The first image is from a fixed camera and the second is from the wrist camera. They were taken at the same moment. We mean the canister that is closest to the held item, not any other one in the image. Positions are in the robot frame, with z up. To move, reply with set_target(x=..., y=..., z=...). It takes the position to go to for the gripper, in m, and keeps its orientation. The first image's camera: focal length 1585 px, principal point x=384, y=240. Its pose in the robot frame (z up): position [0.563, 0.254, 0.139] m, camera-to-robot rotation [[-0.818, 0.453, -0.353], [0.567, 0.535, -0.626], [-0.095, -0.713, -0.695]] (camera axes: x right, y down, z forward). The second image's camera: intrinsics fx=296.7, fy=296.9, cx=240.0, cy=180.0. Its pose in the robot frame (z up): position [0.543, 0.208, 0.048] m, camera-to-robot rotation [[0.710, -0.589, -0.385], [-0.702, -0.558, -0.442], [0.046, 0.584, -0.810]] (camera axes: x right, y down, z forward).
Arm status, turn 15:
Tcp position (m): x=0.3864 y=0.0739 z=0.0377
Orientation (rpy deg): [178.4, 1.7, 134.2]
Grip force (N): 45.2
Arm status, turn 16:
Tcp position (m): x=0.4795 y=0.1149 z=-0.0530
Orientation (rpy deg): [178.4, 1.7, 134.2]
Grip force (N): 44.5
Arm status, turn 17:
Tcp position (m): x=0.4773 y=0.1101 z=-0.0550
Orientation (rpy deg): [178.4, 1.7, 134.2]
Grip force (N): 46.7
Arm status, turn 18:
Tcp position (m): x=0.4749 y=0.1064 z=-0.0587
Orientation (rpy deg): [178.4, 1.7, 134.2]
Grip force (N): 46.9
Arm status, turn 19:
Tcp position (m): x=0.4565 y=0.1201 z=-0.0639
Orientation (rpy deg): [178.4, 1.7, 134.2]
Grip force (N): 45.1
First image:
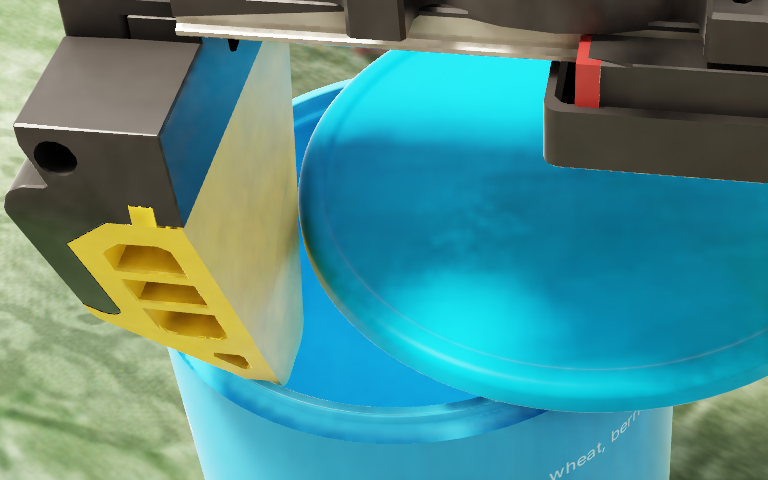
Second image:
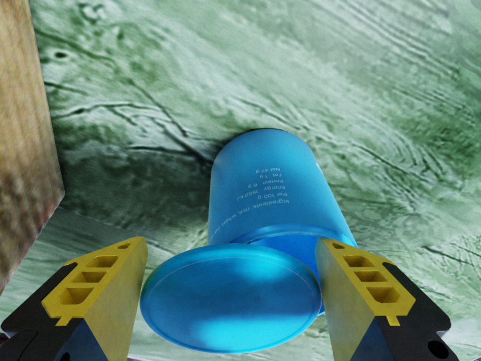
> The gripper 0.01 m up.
set_target(x=0.4565, y=0.1201, z=-0.0539)
